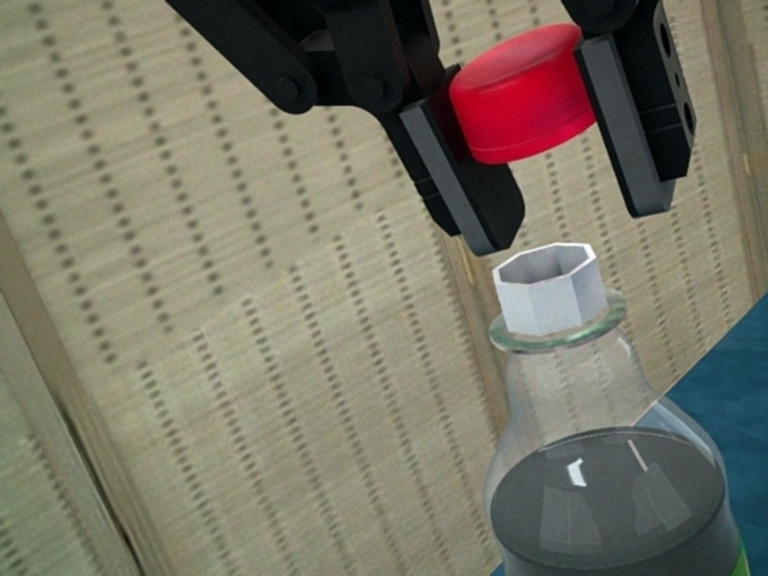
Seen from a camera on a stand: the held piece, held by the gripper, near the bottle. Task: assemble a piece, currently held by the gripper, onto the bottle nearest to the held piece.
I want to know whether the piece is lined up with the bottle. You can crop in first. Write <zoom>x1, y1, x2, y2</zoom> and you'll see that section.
<zoom>348, 0, 768, 420</zoom>
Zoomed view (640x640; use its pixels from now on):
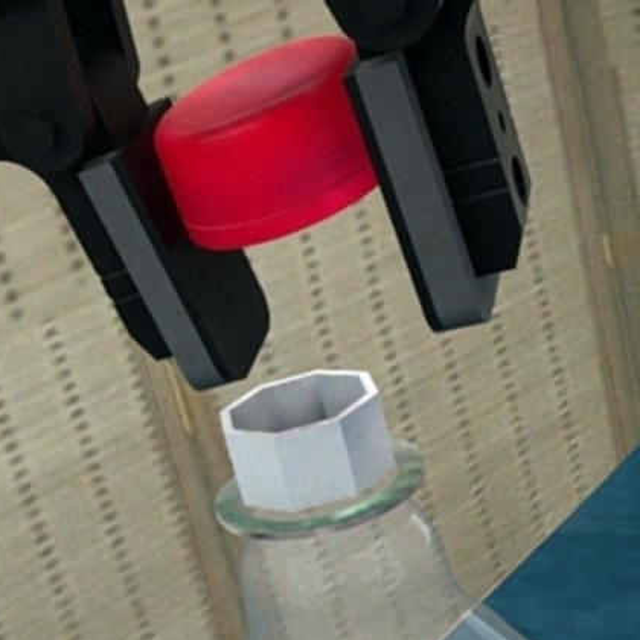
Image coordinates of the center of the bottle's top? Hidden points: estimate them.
(296, 402)
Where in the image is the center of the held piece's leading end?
(295, 190)
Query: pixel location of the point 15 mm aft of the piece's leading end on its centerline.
(253, 90)
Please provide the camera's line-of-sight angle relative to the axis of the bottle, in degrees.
70 degrees
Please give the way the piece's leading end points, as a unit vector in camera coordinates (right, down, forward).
[0.44, 0.80, 0.40]
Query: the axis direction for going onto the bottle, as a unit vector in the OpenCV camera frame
[0.30, 0.90, 0.33]
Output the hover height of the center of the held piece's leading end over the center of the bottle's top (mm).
34.1 mm
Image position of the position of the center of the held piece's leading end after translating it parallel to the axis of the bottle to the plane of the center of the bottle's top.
(352, 417)
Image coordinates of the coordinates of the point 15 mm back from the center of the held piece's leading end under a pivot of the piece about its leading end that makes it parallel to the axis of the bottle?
(268, 81)
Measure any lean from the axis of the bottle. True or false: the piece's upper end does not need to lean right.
false
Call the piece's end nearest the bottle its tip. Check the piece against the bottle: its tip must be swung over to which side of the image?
Left
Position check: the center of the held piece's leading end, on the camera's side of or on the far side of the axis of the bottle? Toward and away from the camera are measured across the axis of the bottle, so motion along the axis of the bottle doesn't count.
Camera's side
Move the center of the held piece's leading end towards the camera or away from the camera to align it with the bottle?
Away
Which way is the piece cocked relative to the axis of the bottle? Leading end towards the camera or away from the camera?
Away
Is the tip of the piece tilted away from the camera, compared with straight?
Yes
